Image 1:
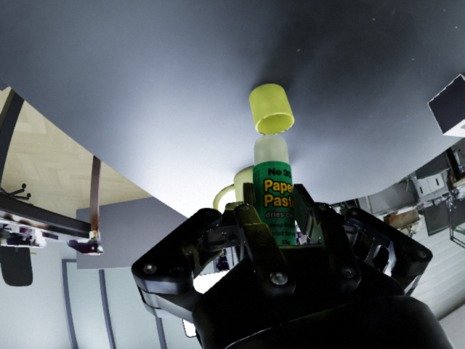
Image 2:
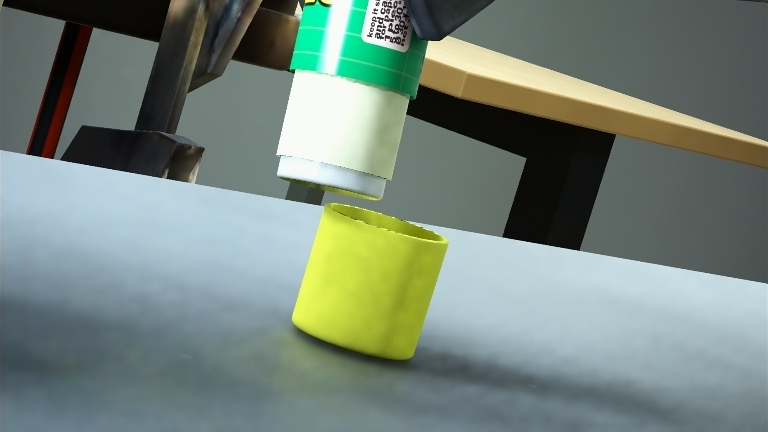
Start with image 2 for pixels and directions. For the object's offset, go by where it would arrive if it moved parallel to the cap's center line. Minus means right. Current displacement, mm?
15.2 mm

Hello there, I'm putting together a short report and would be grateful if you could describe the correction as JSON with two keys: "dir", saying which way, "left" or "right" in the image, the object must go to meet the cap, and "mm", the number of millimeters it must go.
{"dir": "right", "mm": 15.2}

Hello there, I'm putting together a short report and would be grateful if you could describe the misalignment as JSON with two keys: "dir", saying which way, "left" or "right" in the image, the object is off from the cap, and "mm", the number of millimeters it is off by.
{"dir": "left", "mm": 15.2}

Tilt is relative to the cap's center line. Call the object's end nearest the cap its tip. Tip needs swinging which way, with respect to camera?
Away from the camera.

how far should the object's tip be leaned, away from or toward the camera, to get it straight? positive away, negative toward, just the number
+9°

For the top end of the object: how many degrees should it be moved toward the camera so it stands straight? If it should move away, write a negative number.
+9°

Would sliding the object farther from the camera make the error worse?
No

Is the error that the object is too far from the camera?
No

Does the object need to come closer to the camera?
No.

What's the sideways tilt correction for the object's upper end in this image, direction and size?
Right, 4°

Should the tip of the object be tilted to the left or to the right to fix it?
The tip should be tilted to the left.
